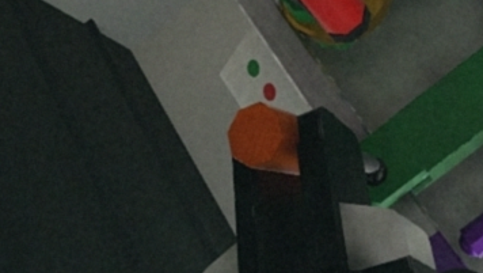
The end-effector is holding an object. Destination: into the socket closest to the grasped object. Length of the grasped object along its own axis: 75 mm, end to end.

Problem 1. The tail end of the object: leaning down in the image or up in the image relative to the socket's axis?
down
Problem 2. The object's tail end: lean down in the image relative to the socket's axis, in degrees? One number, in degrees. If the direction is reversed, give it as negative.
2
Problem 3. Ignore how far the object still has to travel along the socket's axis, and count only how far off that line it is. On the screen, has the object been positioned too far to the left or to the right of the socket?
It has been positioned too far to the right.
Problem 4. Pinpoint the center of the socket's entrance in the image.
(373, 171)
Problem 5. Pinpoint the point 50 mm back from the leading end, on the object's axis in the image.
(307, 147)
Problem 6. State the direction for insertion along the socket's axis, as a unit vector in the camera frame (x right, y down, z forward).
[0.24, 0.25, 0.94]
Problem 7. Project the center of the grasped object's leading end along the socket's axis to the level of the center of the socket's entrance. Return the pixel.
(385, 171)
